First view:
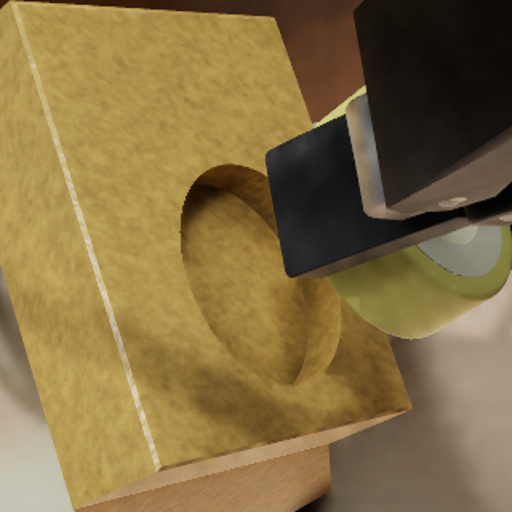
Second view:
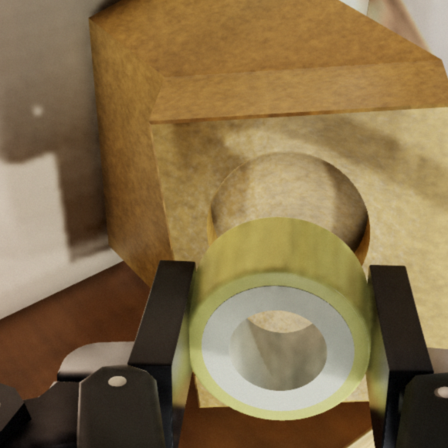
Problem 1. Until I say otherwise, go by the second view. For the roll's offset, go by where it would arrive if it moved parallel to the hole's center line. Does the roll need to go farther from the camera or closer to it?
Farther from the camera, by 2.7 mm.

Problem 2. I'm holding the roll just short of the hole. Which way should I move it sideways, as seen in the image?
Right.

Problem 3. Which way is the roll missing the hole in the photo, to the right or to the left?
It's missing it to the left.

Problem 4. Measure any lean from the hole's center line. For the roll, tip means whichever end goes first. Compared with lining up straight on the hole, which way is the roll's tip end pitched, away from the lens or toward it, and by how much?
Toward the lens, 5°

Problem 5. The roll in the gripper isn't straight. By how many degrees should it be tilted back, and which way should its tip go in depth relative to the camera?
5°, tip away from the camera
